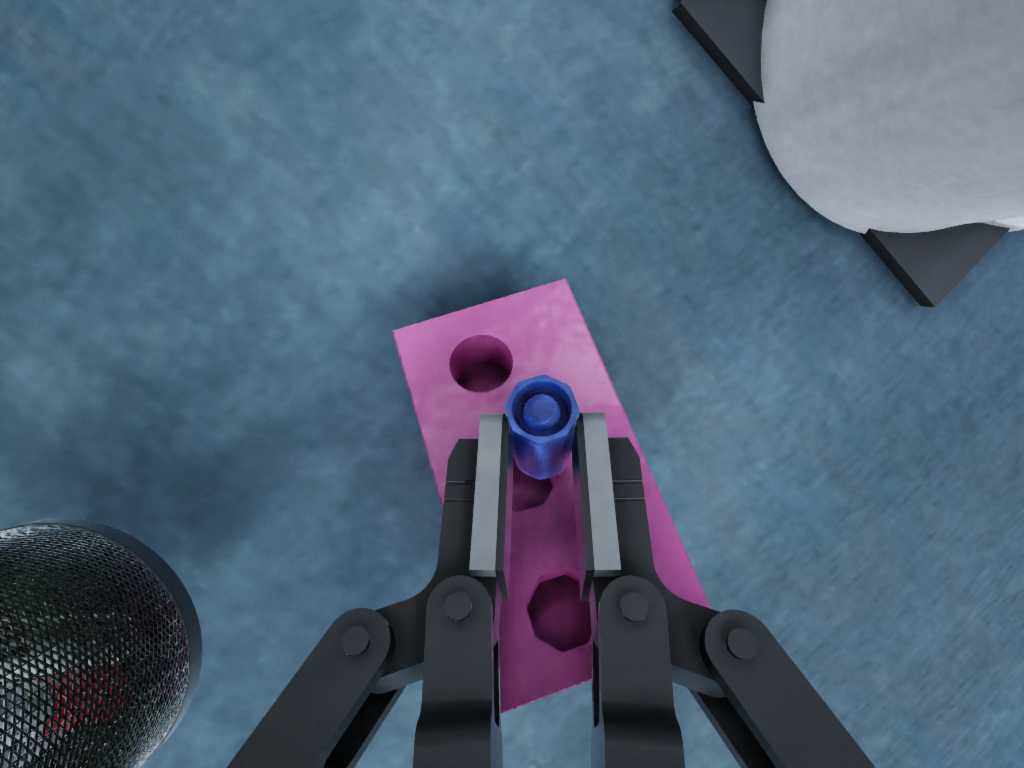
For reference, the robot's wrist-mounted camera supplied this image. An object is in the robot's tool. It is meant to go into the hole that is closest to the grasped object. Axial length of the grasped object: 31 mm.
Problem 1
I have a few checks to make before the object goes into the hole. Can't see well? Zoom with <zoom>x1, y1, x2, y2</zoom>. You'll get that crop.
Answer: <zoom>420, 370, 620, 570</zoom>
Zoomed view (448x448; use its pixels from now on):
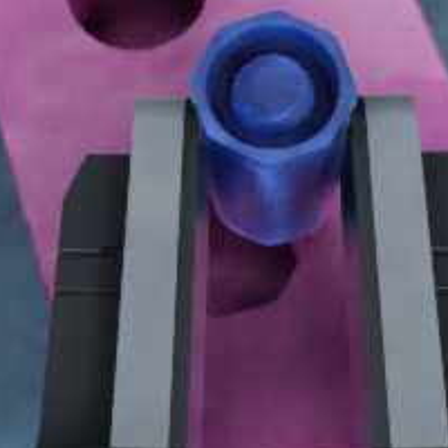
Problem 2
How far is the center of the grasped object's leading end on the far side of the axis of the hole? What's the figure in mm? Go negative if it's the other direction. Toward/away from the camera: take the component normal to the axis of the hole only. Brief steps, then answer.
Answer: Leading end at (273,182), hole at (224,235)
Gap along the axis ≈ 13.2 mm
Pushed straight in, it lands at (271,213)
Its miss has a component of 21.3 px farther from the camera
Scale that way ≈ 7.64 px/mm
Offset = 21.3 / 7.64 = 2.8 mm
Final answer: 2.8
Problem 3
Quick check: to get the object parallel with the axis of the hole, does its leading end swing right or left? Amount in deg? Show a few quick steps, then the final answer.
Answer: Leading end at (273,182)
30 mm back along its center line: (273,88)
If it were straight, that would be at (276,91)
The difference has a component of 3.7 px left
At about 10.17 px/mm, that's 3.7 / 10.17 = 0.4 mm
Its back end leans asin(0.4 / 30) = 1° that way, so its leading end points right
Final answer: 1° left
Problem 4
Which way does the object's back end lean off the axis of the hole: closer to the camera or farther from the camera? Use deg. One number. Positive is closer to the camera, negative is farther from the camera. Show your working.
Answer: If it were straight, the object would be seen about 17° from end-on
It's seen about 18° from end-on
Its back end leans 18 - 17 = 1° farther from the camera, so its leading end points closer to the camera
Final answer: -1
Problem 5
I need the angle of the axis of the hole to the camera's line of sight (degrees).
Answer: 15
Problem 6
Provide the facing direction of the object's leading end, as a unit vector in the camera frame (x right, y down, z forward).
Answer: [0.05, 0.41, 0.91]
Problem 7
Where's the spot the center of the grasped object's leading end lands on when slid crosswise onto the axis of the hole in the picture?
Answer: (221,206)
